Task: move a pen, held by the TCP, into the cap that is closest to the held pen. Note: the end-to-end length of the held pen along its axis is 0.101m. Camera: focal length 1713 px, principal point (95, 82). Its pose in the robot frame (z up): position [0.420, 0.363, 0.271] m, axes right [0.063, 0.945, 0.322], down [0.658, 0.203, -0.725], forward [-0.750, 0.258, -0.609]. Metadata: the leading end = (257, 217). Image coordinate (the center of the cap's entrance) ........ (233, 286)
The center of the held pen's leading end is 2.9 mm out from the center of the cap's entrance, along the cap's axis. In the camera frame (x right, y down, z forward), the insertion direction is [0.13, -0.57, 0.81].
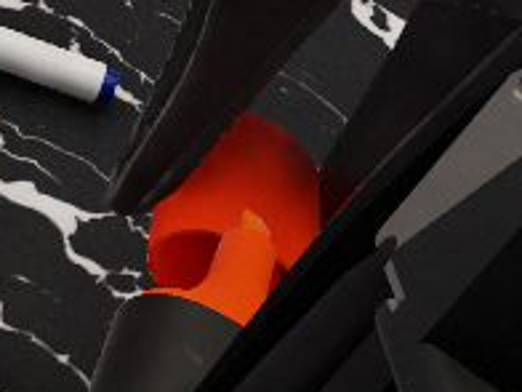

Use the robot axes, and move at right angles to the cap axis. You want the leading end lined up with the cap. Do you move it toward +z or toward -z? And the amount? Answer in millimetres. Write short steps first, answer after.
Move to the right ≈ -2.5 mm, along [0.19, 0.93, 0.31]
Move away from the viewer ≈ 15.6 mm, along [0.10, 0.30, -0.95]
z: -2.5 × 0.31 + 15.6 × -0.95 = -15.6 mm
Answer: 15.6 mm -z
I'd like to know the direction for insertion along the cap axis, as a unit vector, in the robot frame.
[-0.98, 0.22, -0.04]
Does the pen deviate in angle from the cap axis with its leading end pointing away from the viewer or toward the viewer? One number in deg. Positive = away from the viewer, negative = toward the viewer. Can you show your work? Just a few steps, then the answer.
Leading end at (257, 217)
20 mm back along its center line: (225, 321)
If it were straight, that would be at (249, 317)
The difference has a component of 7.4 px away from the viewer
At about 5.84 px/mm, that's 7.4 / 5.84 = 1.3 mm
Its tail end leans asin(1.3 / 20) = 4° that way, so its leading end points toward the viewer
Answer: -4
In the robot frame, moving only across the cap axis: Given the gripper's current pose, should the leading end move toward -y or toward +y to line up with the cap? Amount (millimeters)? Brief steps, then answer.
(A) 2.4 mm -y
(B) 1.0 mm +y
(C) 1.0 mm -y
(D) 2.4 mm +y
Move to the right ≈ -2.5 mm, along [0.19, 0.93, 0.31]
Move away from the viewer ≈ 15.6 mm, along [0.10, 0.30, -0.95]
y: -2.5 × 0.93 + 15.6 × 0.3 = 2.4 mm
Answer: D
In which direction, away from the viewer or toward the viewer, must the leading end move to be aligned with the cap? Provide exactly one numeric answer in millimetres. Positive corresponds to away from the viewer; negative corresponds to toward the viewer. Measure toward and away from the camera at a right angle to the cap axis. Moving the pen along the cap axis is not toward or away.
15.6
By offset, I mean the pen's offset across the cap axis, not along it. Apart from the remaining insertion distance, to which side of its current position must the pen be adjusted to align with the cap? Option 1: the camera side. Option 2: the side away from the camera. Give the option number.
2
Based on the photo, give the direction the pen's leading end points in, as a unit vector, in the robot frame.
[-0.94, 0.33, 0.07]
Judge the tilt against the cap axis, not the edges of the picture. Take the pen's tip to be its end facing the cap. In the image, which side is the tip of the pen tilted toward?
Right
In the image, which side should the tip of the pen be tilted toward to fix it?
Left
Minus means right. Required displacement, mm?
2.5 mm
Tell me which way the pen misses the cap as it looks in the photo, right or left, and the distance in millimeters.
Right, 2.5 millimeters
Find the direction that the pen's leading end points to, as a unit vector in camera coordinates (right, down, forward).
[0.27, -0.60, 0.75]
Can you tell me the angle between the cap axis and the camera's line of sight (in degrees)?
42
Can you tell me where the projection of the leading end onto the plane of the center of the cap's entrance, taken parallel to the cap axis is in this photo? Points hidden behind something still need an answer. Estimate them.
(258, 203)
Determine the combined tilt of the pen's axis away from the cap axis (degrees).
9
